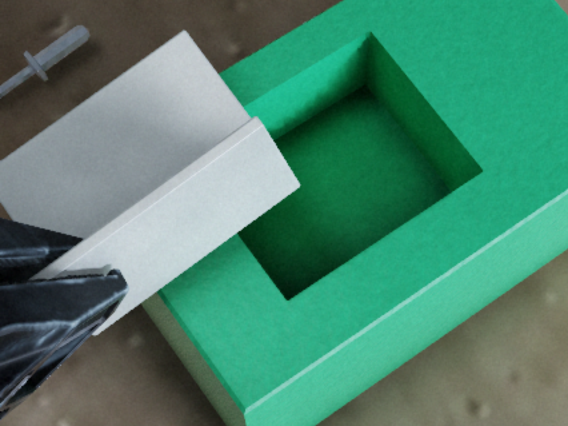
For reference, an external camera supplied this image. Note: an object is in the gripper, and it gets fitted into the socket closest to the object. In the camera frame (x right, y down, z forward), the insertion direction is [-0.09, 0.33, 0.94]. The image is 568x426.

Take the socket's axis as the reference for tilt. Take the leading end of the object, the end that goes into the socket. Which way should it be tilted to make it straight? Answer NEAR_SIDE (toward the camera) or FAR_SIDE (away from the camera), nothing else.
NEAR_SIDE

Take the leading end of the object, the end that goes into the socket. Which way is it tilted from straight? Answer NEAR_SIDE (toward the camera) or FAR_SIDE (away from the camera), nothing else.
FAR_SIDE

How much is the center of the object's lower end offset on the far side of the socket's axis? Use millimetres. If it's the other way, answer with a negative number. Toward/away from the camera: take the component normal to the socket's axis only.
-3.2

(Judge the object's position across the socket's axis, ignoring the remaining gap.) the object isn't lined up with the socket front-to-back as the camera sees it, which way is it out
forward, toward the camera

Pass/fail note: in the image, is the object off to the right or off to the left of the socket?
Off to the left

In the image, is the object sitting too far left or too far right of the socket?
Left

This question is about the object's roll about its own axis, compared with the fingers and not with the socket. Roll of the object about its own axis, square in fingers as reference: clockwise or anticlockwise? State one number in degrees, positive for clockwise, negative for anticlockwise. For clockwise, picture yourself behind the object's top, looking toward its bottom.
-1

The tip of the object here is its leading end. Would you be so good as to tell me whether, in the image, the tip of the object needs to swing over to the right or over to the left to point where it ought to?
It needs to swing 10° over to the left.

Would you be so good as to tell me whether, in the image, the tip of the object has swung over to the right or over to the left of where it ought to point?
It has swung 10° over to the right.

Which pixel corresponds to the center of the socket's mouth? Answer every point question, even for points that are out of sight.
(330, 159)

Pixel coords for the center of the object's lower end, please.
(142, 181)

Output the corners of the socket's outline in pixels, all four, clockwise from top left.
(174, 148), (370, 30), (484, 171), (287, 301)

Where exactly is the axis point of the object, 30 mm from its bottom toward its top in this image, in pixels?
(82, 128)

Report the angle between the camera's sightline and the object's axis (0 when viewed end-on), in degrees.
22°

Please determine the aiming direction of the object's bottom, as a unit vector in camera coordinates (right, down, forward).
[0.05, 0.17, 0.98]

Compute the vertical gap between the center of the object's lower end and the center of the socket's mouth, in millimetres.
7.1 mm

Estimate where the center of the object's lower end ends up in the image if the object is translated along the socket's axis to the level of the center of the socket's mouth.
(147, 198)
